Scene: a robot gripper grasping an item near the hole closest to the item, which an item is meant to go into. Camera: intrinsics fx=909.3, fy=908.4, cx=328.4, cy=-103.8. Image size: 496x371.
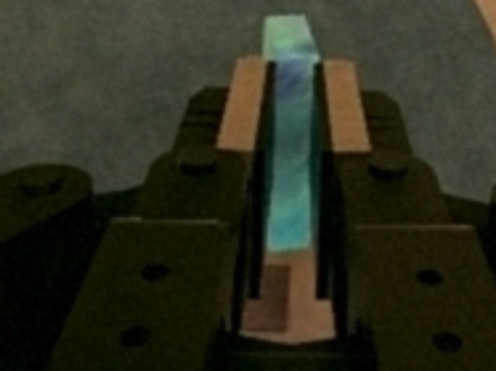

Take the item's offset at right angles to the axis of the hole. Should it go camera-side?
Yes.
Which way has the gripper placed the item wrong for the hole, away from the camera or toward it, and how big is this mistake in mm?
Away from the camera, 4.9 mm.
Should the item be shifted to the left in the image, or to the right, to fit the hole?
It should be shifted to the left.
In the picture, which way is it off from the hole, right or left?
right
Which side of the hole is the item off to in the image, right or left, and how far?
Right, 1.9 mm
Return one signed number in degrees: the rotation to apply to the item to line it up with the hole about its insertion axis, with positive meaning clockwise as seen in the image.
10
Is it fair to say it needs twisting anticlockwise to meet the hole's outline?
No
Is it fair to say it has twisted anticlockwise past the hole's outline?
Yes
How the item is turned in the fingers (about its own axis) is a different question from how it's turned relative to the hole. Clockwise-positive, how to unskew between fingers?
+11°
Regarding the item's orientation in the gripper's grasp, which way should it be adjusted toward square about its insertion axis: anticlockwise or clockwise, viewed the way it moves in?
Clockwise
